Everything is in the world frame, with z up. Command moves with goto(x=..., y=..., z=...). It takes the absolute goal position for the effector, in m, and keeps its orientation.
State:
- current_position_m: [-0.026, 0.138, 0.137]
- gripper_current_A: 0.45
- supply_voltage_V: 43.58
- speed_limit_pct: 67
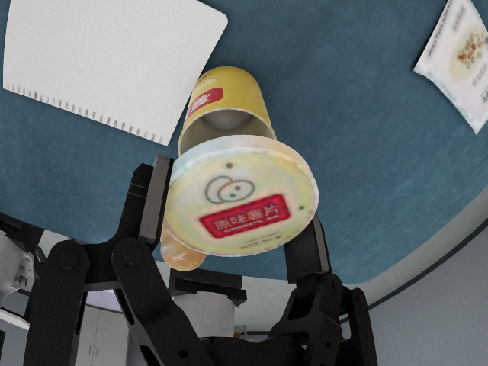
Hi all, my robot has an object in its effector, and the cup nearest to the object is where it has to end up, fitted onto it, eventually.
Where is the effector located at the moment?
[-0.026, 0.138, 0.137]

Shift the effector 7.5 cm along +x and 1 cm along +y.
goto(x=0.049, y=0.148, z=0.137)

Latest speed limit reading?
67%
